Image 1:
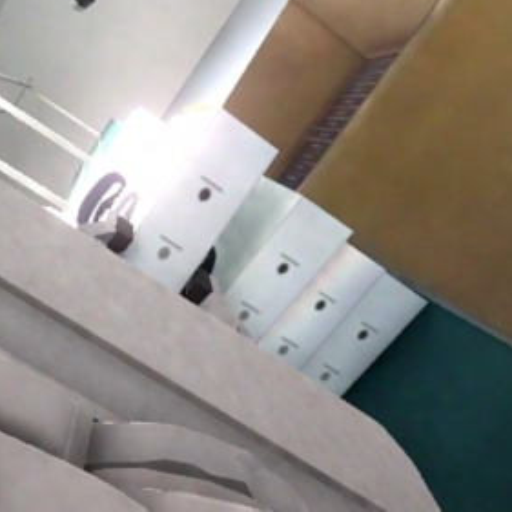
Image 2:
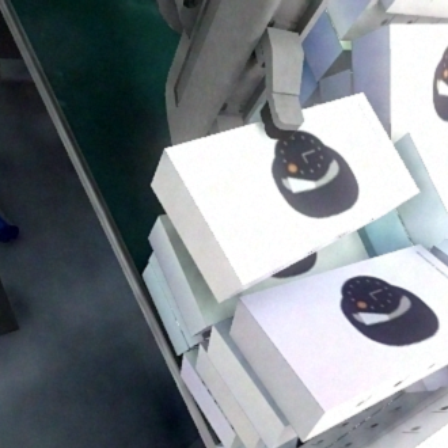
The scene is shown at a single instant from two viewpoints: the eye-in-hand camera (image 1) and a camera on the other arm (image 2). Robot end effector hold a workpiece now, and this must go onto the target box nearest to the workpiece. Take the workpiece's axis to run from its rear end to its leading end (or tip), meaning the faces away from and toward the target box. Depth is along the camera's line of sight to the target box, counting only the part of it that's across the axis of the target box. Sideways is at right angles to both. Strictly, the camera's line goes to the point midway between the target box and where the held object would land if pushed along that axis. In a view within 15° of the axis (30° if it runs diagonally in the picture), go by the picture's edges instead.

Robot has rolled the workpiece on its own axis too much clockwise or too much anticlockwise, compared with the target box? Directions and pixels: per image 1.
anticlockwise

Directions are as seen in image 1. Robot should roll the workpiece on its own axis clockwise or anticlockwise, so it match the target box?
clockwise

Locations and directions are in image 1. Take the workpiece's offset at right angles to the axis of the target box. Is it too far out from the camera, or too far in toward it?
Too far in toward the camera, 18.0 mm.

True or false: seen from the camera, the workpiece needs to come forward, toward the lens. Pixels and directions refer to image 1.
False

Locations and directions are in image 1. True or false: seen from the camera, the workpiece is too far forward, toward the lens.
True
